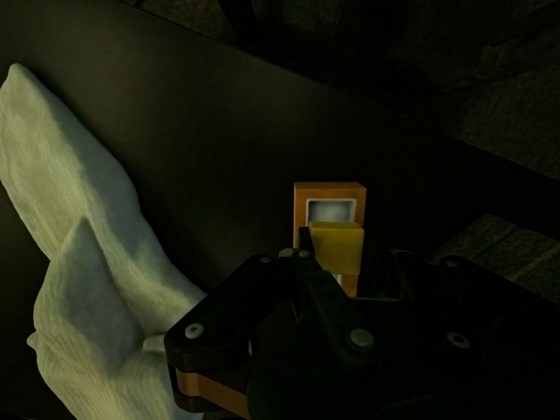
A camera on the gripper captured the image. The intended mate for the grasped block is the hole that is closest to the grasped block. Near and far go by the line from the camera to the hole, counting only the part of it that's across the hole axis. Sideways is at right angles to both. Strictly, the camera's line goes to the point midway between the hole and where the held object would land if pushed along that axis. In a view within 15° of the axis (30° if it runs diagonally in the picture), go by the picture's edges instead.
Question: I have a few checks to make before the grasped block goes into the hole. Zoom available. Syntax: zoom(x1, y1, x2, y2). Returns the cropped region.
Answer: zoom(260, 180, 370, 290)
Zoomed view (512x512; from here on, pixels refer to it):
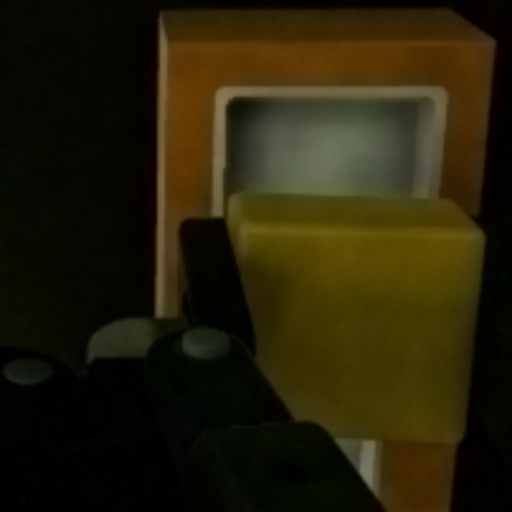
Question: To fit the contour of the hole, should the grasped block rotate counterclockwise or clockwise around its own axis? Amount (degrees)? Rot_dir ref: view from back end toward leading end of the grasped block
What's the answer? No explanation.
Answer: 2° counterclockwise
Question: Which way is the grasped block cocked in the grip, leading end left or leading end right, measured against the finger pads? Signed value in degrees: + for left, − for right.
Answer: 0
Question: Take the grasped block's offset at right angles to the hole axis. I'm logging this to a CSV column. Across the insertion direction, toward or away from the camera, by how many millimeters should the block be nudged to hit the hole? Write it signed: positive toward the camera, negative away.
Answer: 4
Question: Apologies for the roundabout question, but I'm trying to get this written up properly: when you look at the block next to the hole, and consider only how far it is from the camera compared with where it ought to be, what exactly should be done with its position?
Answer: Move it closer to the camera
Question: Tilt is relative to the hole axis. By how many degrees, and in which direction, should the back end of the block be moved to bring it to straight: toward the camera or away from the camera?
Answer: 4°, away from the camera
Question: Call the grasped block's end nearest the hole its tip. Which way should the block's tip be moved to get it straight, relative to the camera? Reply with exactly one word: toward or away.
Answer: toward
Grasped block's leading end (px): [334, 294]
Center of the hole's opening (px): [325, 190]
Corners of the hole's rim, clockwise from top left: [226, 97], [436, 96], [420, 279], [221, 279]
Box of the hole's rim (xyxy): [221, 96, 436, 279]
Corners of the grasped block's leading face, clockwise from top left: [228, 189], [456, 197], [436, 395], [217, 387]
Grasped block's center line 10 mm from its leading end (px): [346, 320]
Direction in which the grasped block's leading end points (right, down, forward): [0.02, -0.22, 0.97]
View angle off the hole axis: 22°
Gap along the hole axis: 26 mm
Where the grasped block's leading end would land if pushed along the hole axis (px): [305, 227]
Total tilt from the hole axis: 4°
